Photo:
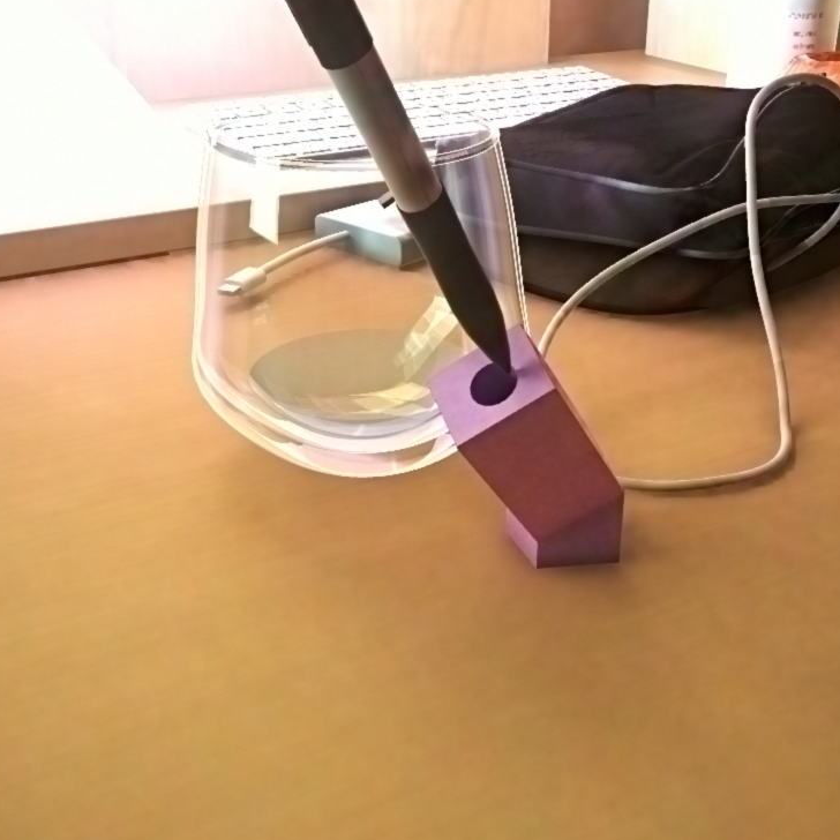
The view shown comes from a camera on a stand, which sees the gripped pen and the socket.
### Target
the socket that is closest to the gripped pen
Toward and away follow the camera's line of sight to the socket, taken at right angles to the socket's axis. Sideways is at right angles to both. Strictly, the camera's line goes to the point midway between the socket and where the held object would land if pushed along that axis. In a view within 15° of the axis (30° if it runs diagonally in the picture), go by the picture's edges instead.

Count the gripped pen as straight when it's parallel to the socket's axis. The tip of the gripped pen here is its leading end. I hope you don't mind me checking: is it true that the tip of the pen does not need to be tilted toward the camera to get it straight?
Yes
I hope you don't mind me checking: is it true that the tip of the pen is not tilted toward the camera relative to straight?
No
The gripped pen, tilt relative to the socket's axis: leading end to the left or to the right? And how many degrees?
6° left
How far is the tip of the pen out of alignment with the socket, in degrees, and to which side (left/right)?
6 degrees, left
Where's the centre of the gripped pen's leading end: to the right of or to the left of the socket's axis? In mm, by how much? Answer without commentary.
4.3 mm right
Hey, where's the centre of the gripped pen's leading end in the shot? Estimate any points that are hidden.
(508, 371)
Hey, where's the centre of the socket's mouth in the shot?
(493, 383)
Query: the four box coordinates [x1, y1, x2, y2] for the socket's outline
[470, 361, 517, 405]
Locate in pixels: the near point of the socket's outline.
(505, 400)
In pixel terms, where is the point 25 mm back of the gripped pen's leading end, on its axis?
(468, 291)
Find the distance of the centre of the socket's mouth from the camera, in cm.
26.3 cm
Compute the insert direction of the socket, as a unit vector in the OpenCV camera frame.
[0.38, 0.43, 0.82]
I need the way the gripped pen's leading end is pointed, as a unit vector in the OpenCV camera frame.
[0.33, 0.55, 0.77]
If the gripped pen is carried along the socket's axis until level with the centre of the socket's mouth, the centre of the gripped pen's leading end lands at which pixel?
(511, 375)
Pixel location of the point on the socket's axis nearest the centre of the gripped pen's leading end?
(490, 379)
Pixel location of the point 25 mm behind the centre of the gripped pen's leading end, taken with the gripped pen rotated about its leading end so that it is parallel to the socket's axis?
(462, 305)
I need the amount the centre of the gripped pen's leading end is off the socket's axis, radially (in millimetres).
4.4
